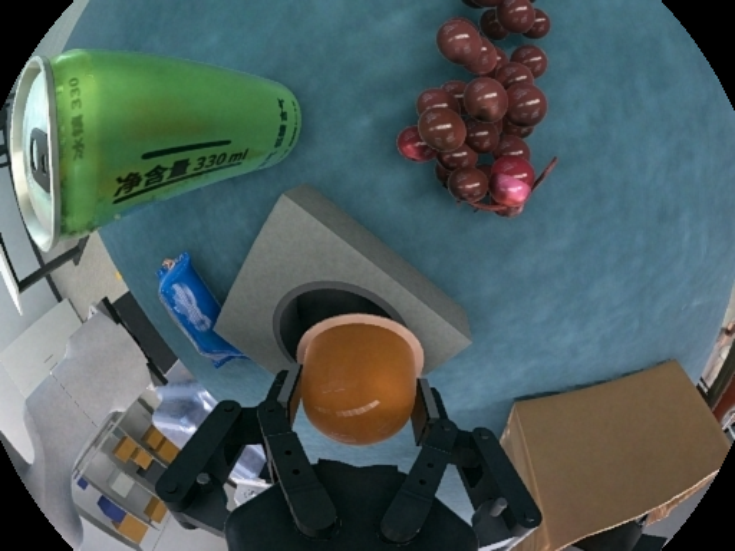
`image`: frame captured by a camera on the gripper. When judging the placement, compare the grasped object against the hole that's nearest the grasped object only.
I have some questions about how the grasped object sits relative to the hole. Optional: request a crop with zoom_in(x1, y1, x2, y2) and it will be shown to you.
zoom_in(230, 210, 500, 480)
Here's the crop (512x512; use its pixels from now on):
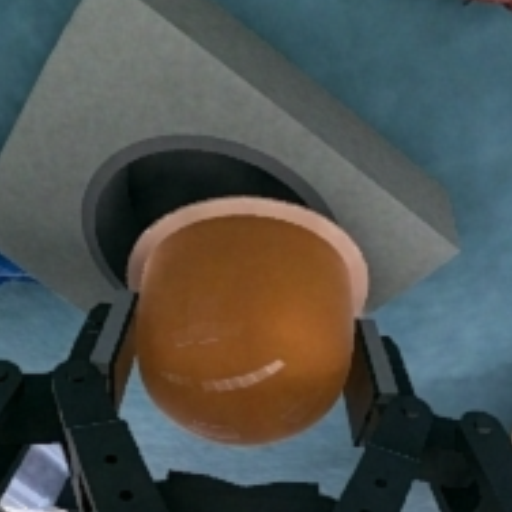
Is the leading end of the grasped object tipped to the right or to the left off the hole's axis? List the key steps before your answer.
Leading end at (247, 290)
50 mm back along its center line: (239, 420)
If it were straight, that would be at (212, 415)
The difference has a component of 27.5 px to the right
At about 3.68 px/mm, that's 27.5 / 3.68 = 7.5 mm
Its rear end leans asin(7.5 / 50) = 9° that way, so its leading end points to the left
=> left
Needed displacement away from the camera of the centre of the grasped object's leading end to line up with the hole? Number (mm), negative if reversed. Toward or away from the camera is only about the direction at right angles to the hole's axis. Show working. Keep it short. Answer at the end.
Leading end at (247, 290), hole at (207, 254)
Gap along the axis ≈ 9.9 mm
Pushed straight in, it lands at (252, 270)
Its miss has a component of 1.5 px further from the camera
Scale that way ≈ 2.0 px/mm
Offset = 1.5 / 2.0 = 0.8 mm
=> -0.8
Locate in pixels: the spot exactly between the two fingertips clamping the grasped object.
(243, 331)
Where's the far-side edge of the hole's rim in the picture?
(187, 325)
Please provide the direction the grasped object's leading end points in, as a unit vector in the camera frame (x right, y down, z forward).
[0.02, -0.49, 0.87]
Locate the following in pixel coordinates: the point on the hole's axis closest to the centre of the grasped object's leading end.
(199, 273)
